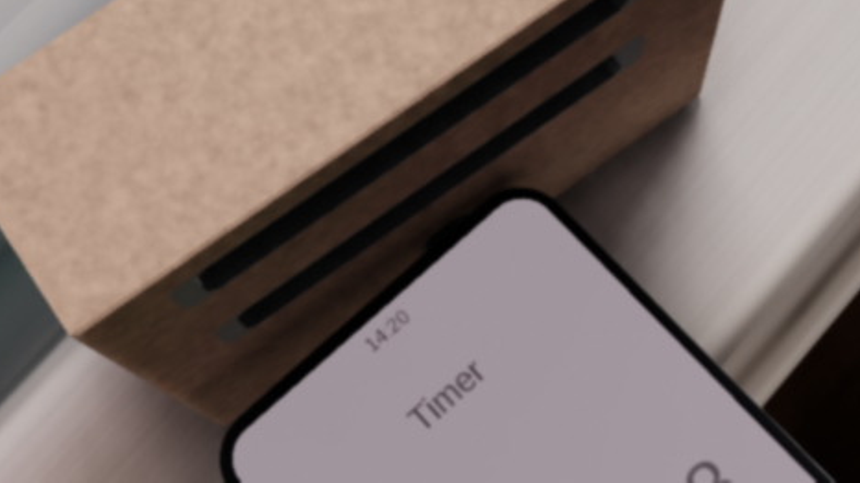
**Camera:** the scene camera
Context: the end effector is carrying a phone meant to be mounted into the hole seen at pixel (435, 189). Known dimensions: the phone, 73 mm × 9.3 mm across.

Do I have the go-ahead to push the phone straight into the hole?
No. Swing the phone's rear end 7° to the left, pivoting on its leading end. Shift the phone 21.0 mm to the right and 19.1 mm toward the viewer. Then guide it straight in.
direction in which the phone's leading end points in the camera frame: [-0.67, -0.70, 0.26]
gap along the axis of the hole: 4.8 mm
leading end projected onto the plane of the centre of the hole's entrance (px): (350, 288)
